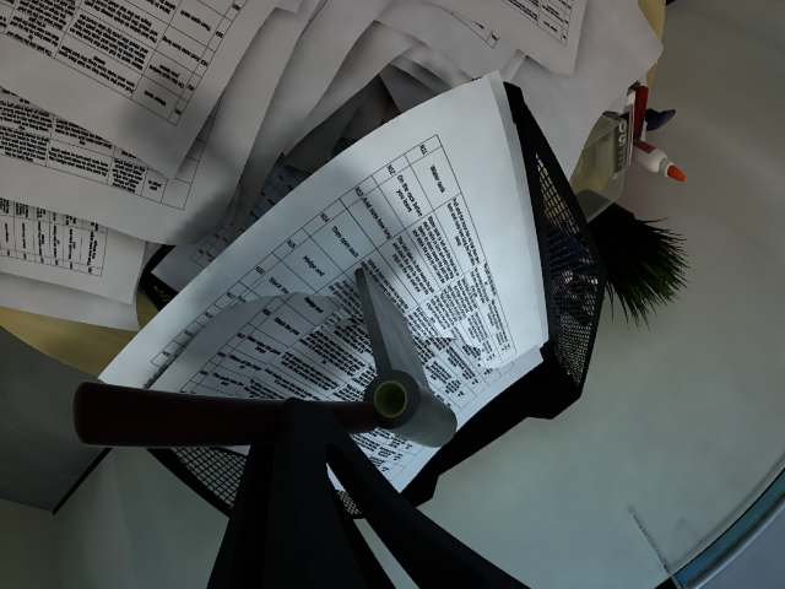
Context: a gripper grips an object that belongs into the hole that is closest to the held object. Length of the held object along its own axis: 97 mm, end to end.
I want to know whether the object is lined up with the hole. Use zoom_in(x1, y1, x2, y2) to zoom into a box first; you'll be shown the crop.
zoom_in(300, 380, 430, 510)
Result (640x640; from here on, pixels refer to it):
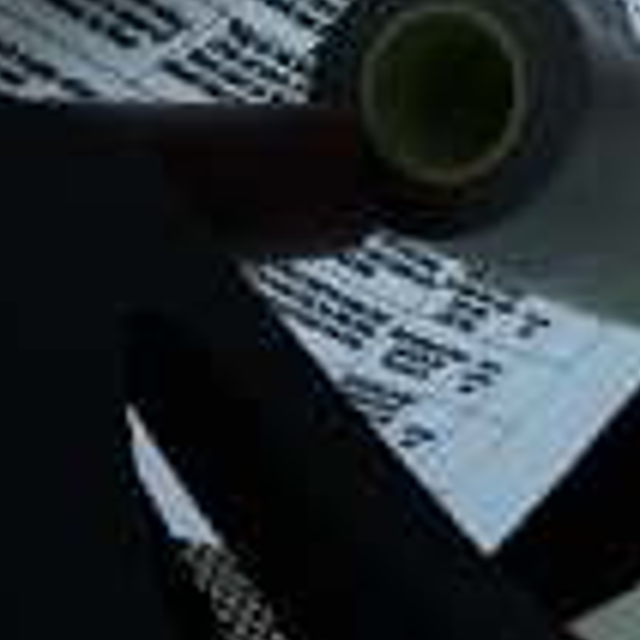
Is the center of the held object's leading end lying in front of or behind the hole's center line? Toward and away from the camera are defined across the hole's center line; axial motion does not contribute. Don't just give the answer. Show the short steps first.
Leading end at (330, 178), hole at (442, 90)
Gap along the axis ≈ 1.1 mm
Pushed straight in, it lands at (336, 181)
Its miss has a component of 49.6 px away from the viewer
Scale that way ≈ 11.97 px/mm
Offset = 49.6 / 11.97 = 4.1 mm
=> Behind
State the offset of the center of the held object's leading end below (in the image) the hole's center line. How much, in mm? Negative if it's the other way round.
9.6
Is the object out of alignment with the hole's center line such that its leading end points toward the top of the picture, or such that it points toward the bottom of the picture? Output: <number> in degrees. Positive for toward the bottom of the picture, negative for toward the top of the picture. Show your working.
Leading end at (330, 178)
10 mm back along its center line: (253, 183)
If it were straight, that would be at (263, 147)
The difference has a component of 36.4 px toward the bottom of the picture
At about 14.37 px/mm, that's 36.4 / 14.37 = 2.5 mm
Its rear end leans asin(2.5 / 10) = 14° that way, so its leading end points toward the top of the picture
=> -14
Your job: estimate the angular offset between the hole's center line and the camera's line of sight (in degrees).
28 deg
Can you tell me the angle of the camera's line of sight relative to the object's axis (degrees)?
32 deg
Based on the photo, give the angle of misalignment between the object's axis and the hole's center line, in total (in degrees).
15 deg
